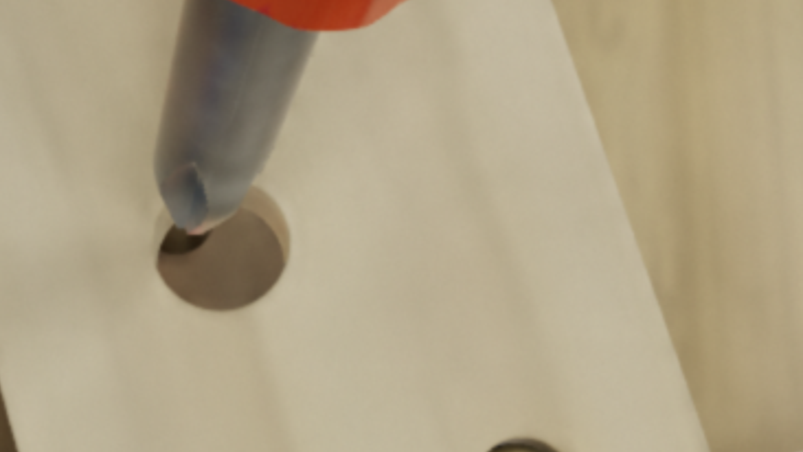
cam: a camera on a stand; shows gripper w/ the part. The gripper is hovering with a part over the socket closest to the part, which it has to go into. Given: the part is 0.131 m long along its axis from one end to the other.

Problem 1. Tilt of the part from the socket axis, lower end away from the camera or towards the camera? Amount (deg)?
towards, 6.3°
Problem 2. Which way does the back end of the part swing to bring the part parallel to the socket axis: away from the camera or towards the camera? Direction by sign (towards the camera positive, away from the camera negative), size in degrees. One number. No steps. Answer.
6.3
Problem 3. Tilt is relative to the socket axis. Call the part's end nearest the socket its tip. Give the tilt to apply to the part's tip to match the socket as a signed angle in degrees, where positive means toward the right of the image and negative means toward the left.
+8.6°
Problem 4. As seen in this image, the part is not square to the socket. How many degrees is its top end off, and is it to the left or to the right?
8.6 degrees, to the right
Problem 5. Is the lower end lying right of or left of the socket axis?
left
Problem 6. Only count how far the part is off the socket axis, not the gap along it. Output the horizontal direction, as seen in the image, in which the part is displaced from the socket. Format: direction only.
left
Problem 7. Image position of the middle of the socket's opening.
(220, 242)
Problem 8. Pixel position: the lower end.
(192, 216)
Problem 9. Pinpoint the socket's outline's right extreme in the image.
(289, 239)
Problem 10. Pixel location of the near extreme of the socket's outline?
(223, 309)
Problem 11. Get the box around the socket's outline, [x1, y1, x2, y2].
[152, 177, 288, 309]
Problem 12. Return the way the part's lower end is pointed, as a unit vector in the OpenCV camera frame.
[-0.12, 0.23, 0.97]
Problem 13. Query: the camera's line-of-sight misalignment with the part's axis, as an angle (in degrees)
25.2°
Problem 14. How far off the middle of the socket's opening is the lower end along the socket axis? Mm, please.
7.7 mm
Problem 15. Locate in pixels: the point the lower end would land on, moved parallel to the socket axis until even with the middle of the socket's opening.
(194, 238)
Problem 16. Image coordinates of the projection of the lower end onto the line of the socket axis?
(220, 220)
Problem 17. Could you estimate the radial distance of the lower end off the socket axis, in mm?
2.8 mm
